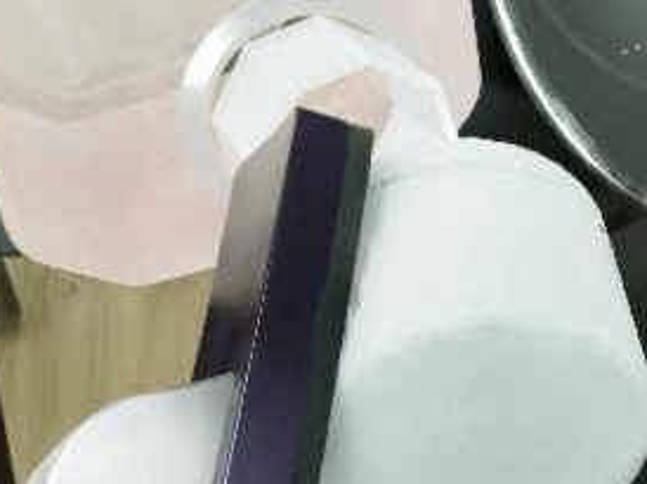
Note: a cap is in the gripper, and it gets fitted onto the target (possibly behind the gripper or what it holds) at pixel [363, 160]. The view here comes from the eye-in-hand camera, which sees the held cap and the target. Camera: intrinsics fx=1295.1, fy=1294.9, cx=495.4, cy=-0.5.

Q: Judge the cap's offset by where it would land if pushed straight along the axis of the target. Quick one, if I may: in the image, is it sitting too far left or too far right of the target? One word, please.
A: left
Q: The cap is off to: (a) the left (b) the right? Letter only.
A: a
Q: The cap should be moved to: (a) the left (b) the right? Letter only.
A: b
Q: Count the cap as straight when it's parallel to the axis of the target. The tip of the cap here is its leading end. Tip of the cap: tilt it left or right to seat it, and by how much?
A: Left by 15°
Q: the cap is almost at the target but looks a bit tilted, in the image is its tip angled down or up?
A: its tip is angled up.
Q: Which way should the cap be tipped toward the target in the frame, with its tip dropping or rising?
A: dropping
